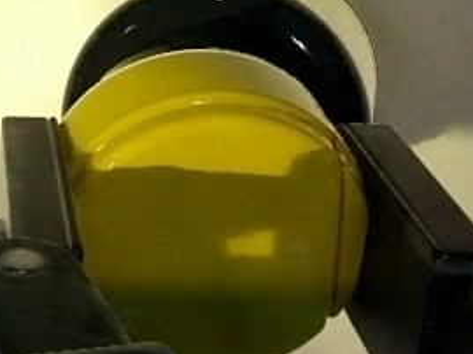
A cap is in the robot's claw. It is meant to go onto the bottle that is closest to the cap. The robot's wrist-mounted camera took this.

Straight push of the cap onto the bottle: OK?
Not yet. Swing the cap's tail end 18.6° left and 20.9° up in the image, pivoting on its leading end. Shift the cap 2.3 mm left and 1.3 mm up in the image. Then push it straight on.
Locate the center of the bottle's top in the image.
[182, 158]
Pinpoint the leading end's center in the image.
[188, 182]
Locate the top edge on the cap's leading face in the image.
[202, 48]
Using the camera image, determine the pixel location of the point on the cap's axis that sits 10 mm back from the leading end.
[202, 224]
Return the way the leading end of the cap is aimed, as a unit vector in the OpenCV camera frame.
[-0.02, -0.45, 0.89]
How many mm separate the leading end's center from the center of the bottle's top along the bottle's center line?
Can't tell exactly from nearly end-on: about 6 to 25 mm. A look from the side would settle it.
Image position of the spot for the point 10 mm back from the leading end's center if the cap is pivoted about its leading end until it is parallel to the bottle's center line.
[176, 197]
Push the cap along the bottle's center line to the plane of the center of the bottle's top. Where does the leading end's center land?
[199, 168]
